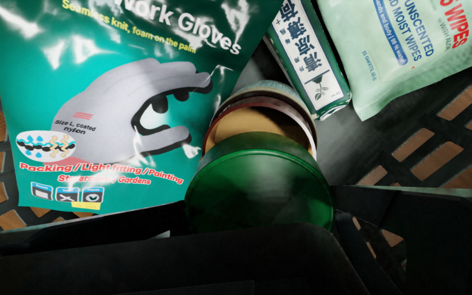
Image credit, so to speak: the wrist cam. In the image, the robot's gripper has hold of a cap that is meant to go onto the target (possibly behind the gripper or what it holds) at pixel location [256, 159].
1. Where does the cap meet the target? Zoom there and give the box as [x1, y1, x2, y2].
[150, 20, 420, 290]
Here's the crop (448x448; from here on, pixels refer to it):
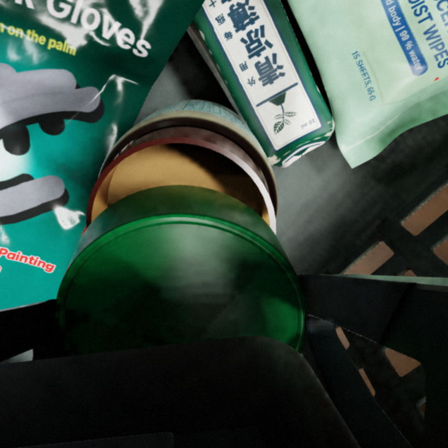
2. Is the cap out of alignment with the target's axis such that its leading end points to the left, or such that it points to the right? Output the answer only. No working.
Left
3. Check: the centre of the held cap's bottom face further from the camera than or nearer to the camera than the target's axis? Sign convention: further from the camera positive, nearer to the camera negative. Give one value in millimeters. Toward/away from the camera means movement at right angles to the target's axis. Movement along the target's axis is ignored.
16
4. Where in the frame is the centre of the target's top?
(176, 231)
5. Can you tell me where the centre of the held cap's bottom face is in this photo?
(177, 286)
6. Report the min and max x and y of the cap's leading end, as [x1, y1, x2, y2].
[71, 184, 286, 369]
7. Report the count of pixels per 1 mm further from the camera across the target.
2.9
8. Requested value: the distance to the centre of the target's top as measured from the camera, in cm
11.8 cm
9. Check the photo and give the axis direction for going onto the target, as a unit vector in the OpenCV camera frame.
[0.18, -0.37, 0.91]
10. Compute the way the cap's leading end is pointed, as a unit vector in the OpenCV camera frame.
[0.07, -0.38, 0.92]
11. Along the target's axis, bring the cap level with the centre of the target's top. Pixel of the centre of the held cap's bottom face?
(178, 276)
